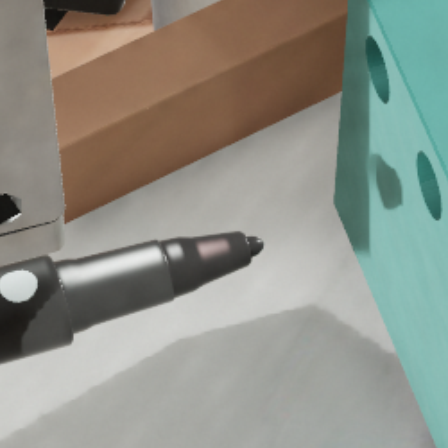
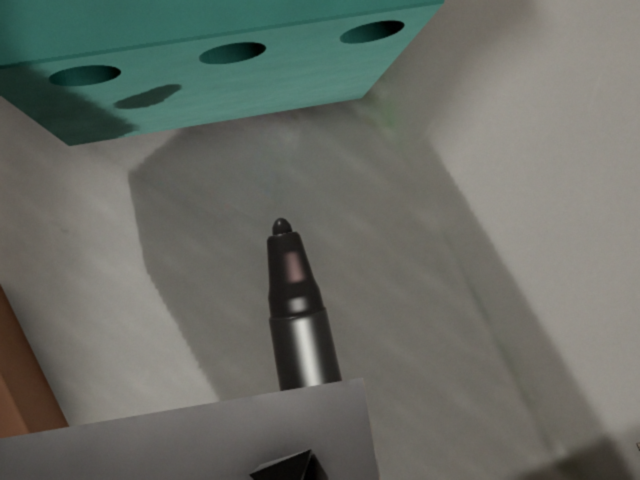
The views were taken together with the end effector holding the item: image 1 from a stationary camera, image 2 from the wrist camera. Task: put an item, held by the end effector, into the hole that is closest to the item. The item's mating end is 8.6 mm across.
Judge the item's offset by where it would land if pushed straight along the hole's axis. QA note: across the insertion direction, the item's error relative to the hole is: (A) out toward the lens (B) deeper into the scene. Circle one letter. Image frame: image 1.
A
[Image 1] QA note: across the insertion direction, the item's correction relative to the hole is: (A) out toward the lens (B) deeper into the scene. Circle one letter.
B
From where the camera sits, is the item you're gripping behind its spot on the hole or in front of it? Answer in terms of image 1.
In front
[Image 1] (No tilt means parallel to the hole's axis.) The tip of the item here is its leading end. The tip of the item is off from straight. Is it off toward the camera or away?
toward
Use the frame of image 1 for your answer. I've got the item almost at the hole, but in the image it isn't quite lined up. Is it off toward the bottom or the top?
bottom
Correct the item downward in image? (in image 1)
No
